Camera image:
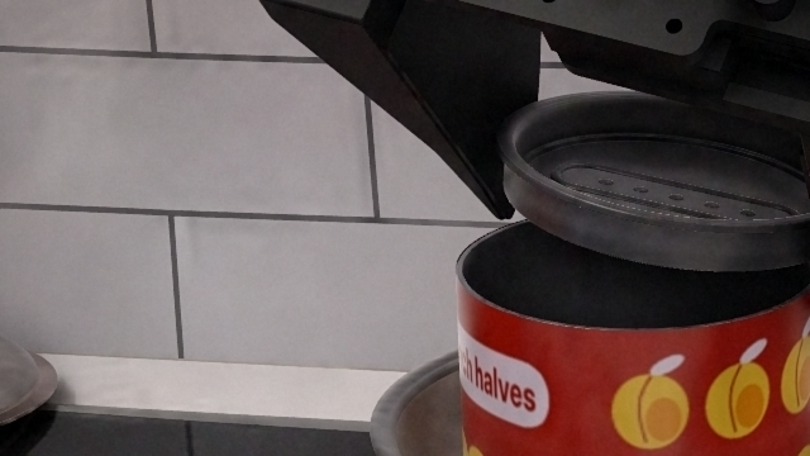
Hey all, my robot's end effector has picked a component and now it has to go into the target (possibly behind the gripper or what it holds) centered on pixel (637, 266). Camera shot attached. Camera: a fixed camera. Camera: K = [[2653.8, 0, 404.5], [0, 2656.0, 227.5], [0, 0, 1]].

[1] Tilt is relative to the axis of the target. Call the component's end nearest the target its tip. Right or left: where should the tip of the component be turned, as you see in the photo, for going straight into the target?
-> right
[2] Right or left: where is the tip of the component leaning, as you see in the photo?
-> left
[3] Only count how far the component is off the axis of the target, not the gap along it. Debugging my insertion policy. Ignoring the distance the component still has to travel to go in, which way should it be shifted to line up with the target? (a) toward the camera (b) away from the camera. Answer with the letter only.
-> a
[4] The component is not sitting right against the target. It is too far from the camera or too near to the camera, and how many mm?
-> Too far from the camera, by 2 mm.
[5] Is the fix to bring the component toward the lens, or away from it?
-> Toward the lens, 2 mm.
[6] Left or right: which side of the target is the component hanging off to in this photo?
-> right
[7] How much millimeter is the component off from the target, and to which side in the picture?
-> 7 mm to the right
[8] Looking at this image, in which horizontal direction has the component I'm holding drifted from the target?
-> To the right.
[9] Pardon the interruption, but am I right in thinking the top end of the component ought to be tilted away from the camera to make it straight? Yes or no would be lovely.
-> Yes
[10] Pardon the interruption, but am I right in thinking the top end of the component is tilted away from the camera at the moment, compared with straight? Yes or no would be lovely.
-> No
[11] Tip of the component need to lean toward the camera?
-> Yes
